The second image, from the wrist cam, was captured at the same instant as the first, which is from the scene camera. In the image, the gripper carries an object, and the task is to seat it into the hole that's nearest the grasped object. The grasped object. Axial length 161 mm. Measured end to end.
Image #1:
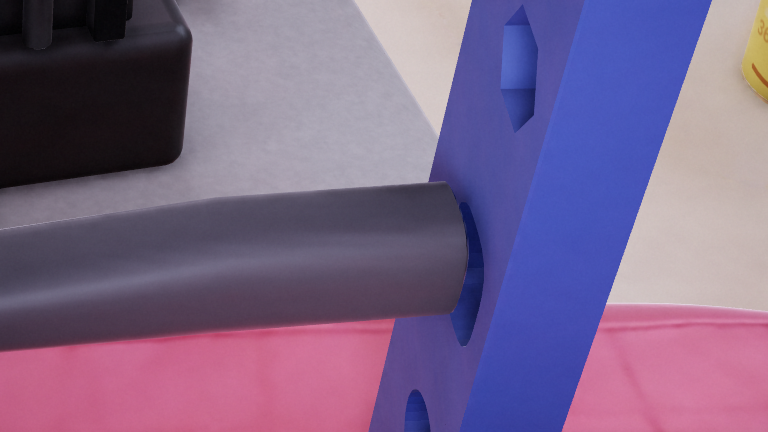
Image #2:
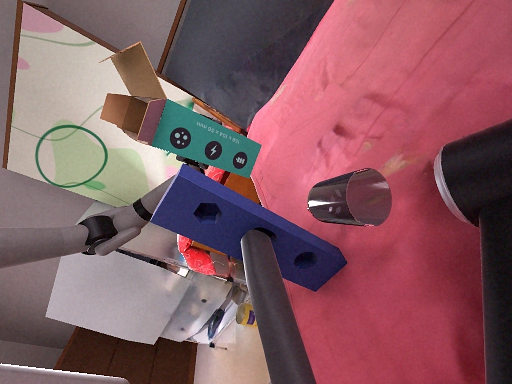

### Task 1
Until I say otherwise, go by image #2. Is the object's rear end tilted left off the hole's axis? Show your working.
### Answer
Leading end at [255, 240]
50 mm back along its center line: [265, 285]
If it were straight, that would be at [263, 288]
The difference has a component of 2.3 px right
At about 1.45 px/mm, that's 2.3 / 1.45 = 1.6 mm
Its rear end leans asin(1.6 / 50) = 2° that way, so its leading end points left
So: no
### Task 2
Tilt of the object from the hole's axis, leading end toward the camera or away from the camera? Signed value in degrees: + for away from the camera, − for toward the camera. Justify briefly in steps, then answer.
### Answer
If it were straight, the object would be seen about 42° from end-on
It's seen about 39° from end-on
Its rear end leans 42 - 39 = 3° toward the camera, so its leading end points away from the camera
So: 3
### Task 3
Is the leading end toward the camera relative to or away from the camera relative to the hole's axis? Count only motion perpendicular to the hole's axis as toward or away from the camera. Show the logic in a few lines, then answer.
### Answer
Image #2: leading end at [255, 240], hole at [261, 239]
Image #1: leading end at [449, 247], hole at [463, 274]
Let g be the gap along the axis, d the offset away from image #2's camera, and s the offset to the right in image #2
s ≈ -5.5 mm
In image #2 it looks -0.1 mm out along the axis: 0.67 g + 0.74 d + 0.01 s = -0.1
In image #1 it looks 2.5 mm out along the axis: 0.96 g + 0.27 d + 0.02 s = 2.5
Solving: g = 3.7 mm, d = -3.4 mm
So: toward
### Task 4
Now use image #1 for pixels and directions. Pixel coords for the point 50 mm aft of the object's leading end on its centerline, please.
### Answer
[196, 265]
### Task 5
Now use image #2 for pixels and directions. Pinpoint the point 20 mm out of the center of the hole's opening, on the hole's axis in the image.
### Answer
[264, 255]
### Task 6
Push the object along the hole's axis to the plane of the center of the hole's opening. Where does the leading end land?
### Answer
[255, 237]
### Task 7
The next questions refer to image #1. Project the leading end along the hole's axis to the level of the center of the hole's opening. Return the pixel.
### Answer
[467, 247]
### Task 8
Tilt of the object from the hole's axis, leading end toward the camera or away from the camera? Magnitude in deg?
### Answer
away, 3 deg
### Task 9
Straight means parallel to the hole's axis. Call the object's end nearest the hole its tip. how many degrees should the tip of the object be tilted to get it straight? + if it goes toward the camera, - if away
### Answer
+3°
